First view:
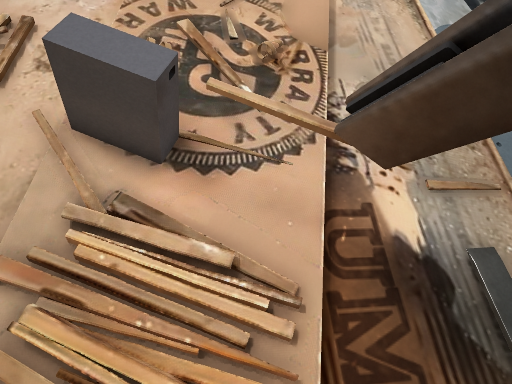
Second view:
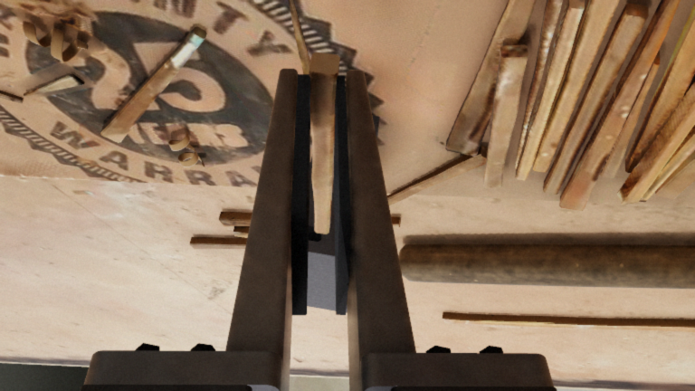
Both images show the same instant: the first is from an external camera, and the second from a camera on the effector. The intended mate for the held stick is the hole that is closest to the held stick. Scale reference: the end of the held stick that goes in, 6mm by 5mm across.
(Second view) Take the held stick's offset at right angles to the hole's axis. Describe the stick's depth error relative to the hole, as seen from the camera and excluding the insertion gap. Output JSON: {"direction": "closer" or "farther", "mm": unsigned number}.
{"direction": "closer", "mm": 8}

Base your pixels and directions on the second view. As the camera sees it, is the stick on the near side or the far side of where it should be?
the near side

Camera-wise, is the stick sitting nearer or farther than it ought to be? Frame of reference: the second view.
nearer

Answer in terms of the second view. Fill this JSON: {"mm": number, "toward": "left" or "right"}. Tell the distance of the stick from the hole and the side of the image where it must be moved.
{"mm": 3, "toward": "left"}

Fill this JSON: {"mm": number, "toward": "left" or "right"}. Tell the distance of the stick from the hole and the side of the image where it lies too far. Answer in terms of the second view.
{"mm": 3, "toward": "right"}

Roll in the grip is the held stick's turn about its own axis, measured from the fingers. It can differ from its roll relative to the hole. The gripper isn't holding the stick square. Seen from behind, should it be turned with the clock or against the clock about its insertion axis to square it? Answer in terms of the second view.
It should be turned against the clock.
